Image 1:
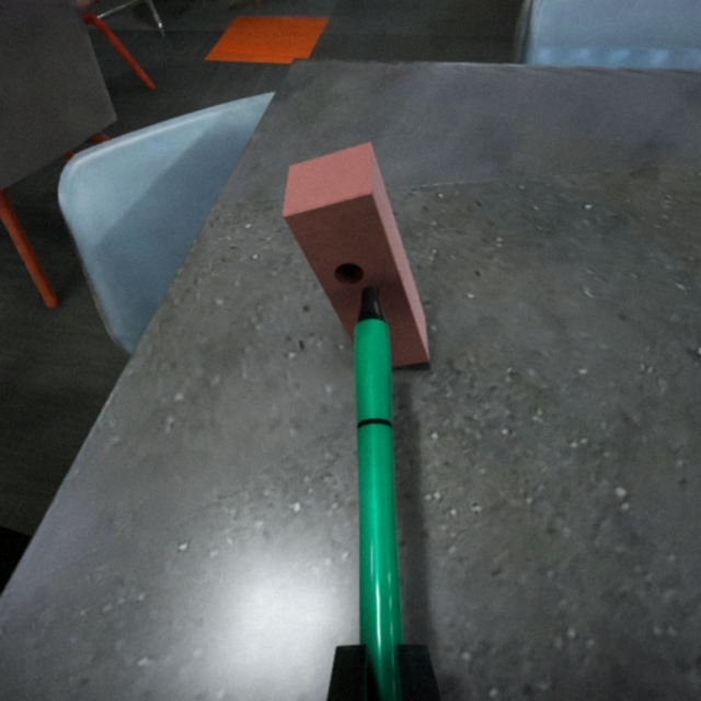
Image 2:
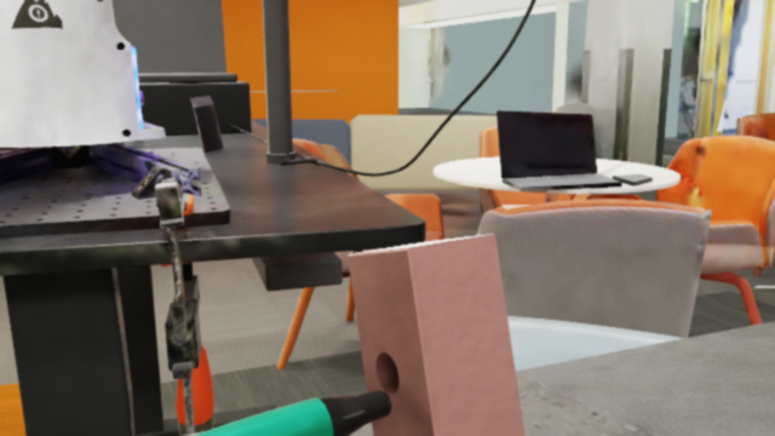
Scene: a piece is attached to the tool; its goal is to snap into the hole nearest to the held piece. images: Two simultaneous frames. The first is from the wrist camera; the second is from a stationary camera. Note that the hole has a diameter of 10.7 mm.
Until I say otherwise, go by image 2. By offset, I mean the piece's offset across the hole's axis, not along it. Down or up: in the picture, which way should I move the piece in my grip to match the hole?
up
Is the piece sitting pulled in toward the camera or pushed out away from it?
Pulled in toward the camera, 5.1 mm.
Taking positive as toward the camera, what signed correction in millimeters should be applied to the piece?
-5.1 mm
